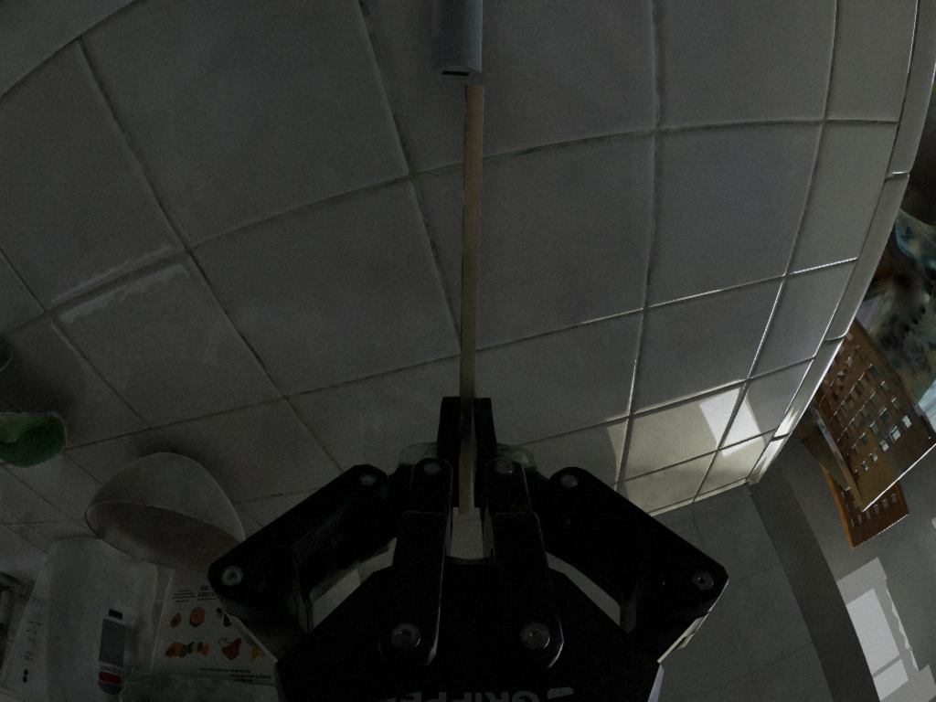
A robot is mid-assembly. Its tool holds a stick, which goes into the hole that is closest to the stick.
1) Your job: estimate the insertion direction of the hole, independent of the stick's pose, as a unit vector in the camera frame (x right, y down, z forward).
[0.02, -0.96, -0.27]
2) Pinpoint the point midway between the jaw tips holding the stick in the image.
(466, 419)
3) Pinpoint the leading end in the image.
(474, 84)
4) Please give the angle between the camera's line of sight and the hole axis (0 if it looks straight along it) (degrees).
72
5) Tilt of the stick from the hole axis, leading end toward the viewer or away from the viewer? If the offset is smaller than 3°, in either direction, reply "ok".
Toward
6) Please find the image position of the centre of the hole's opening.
(455, 73)
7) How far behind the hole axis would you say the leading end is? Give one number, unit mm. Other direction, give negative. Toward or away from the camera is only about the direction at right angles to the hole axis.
-0.8
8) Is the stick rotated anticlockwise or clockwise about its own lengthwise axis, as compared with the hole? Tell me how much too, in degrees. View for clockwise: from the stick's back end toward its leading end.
6° clockwise
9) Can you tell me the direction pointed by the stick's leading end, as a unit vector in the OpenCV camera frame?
[0.02, -0.88, -0.47]
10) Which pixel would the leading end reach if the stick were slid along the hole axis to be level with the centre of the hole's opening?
(474, 72)
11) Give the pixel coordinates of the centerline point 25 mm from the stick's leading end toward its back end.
(472, 166)
